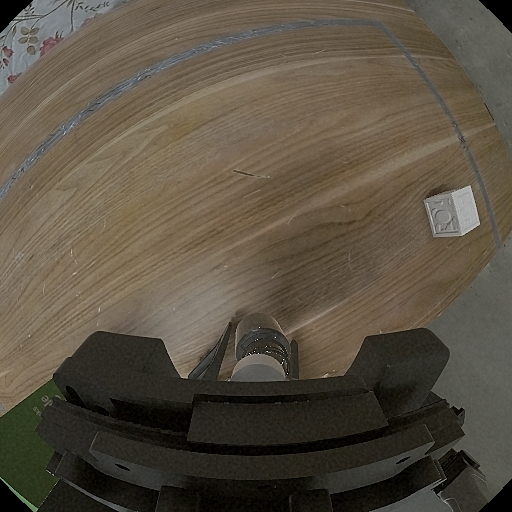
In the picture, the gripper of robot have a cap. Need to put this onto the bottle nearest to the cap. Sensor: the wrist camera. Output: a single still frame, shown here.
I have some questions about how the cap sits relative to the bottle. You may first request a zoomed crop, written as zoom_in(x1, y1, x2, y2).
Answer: zoom_in(210, 300, 320, 410)
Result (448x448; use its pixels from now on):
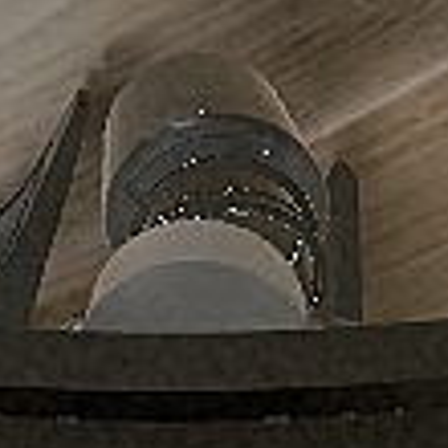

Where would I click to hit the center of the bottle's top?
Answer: [235, 286]

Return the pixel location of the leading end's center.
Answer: [198, 315]

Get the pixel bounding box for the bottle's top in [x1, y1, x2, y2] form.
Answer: [141, 204, 327, 362]

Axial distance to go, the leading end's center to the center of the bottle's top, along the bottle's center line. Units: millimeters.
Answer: 3.7 mm

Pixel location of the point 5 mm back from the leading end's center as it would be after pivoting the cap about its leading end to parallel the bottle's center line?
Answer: [200, 330]

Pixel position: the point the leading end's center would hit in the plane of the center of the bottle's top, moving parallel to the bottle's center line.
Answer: [196, 305]

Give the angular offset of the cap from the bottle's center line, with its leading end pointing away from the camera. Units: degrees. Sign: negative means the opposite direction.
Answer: 7

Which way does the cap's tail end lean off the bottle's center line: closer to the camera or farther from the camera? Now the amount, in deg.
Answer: Closer, 7°

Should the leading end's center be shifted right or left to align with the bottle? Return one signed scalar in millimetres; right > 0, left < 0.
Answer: 7.5

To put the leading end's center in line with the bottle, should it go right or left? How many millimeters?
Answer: Right, 7.5 mm

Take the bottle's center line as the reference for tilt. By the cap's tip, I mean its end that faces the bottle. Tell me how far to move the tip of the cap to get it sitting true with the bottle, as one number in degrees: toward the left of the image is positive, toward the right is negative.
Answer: 5°

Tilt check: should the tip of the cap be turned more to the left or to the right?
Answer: left

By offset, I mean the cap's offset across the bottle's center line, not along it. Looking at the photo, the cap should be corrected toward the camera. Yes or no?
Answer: Yes

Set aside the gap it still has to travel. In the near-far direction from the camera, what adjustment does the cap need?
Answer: Move it nearer the camera.

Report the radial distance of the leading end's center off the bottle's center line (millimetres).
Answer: 7.8 mm
